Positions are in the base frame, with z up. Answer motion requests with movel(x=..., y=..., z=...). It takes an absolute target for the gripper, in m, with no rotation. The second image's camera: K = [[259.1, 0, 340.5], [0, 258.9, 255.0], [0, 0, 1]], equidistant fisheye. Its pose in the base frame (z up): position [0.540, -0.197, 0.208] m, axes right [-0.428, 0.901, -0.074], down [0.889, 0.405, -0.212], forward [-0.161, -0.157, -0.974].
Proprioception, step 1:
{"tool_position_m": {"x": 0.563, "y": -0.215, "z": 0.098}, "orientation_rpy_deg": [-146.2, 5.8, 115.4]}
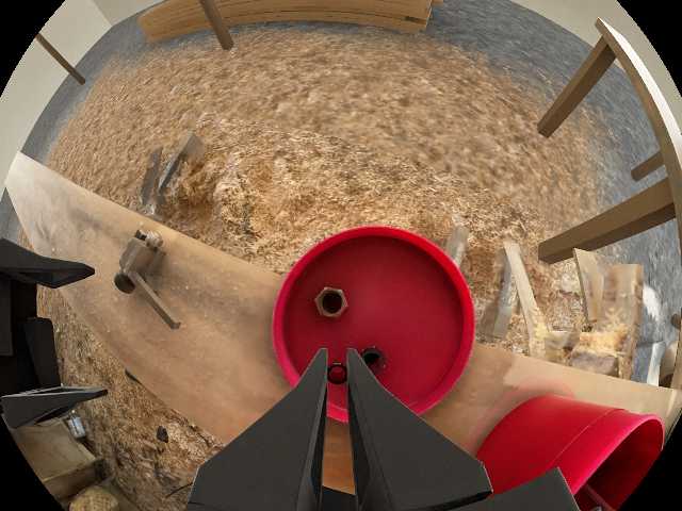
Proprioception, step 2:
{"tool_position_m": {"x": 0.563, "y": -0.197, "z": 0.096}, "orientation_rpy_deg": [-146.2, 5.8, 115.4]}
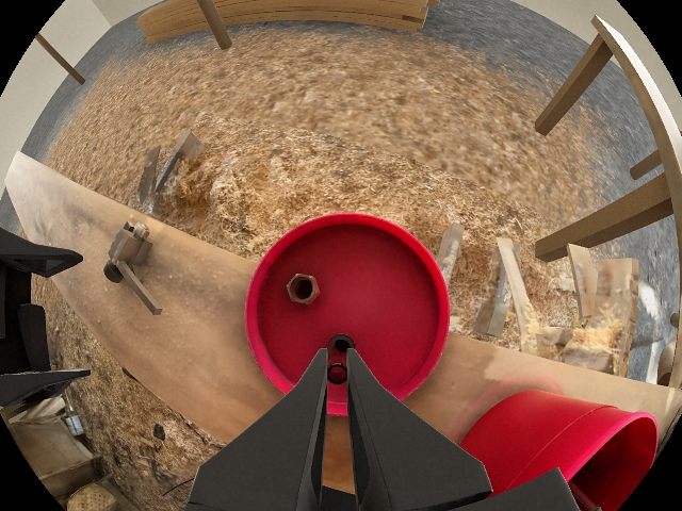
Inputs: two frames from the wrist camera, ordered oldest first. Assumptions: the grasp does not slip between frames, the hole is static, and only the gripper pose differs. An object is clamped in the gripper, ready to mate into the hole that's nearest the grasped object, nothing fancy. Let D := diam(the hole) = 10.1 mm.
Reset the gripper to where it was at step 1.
movel(x=0.563, y=-0.215, z=0.098)
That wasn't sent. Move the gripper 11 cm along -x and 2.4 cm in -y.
movel(x=0.453, y=-0.221, z=0.096)
